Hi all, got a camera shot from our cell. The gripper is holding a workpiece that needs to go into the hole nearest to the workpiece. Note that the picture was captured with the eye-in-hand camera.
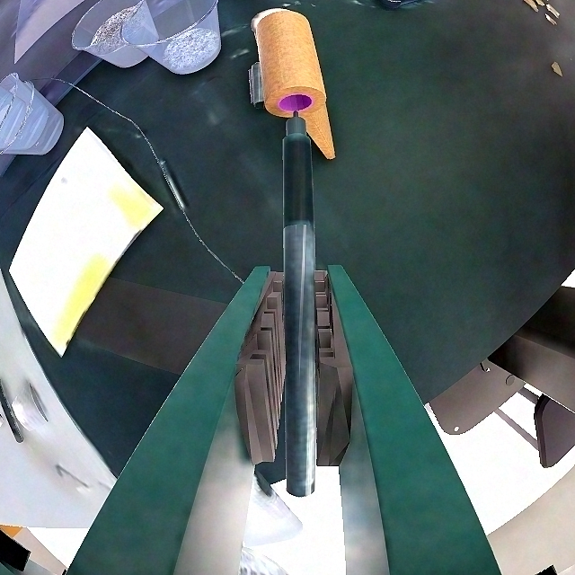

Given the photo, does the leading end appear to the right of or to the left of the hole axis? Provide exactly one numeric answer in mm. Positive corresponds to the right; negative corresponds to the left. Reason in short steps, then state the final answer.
Leading end at (295, 111), hole at (295, 103)
Gap along the axis ≈ 3.6 mm
Pushed straight in, it lands at (294, 103)
Its miss has a component of 1.4 px to the left
Scale that way ≈ 2.81 px/mm
Offset = 1.4 / 2.81 = 0.5 mm
=> -0.5
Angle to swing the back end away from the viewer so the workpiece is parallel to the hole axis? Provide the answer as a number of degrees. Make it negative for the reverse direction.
+12
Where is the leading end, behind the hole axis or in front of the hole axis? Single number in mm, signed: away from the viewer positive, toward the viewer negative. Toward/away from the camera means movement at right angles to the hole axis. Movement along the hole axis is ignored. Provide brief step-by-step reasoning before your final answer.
Leading end at (295, 111), hole at (295, 103)
Gap along the axis ≈ 3.6 mm
Pushed straight in, it lands at (294, 103)
Its miss has a component of 0.1 px toward the viewer
Scale that way ≈ 1.39 px/mm
Offset = 0.1 / 1.39 = 0.1 mm
=> -0.1
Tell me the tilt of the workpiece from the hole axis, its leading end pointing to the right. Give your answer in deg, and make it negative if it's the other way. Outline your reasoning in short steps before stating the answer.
Leading end at (295, 111)
50 mm back along its center line: (299, 245)
If it were straight, that would be at (314, 249)
The difference has a component of 13.7 px to the left
At about 3.29 px/mm, that's 13.7 / 3.29 = 4.2 mm
Its back end leans asin(4.2 / 50) = 5° that way, so its leading end points to the right
=> +5
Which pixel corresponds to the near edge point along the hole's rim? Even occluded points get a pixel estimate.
(294, 94)
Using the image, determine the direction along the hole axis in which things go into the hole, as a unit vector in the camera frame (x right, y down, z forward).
[-0.12, -0.99, -0.08]
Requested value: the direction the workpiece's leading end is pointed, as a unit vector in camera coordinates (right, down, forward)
[-0.01, -0.99, 0.12]
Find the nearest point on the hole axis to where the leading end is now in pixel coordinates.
(297, 111)
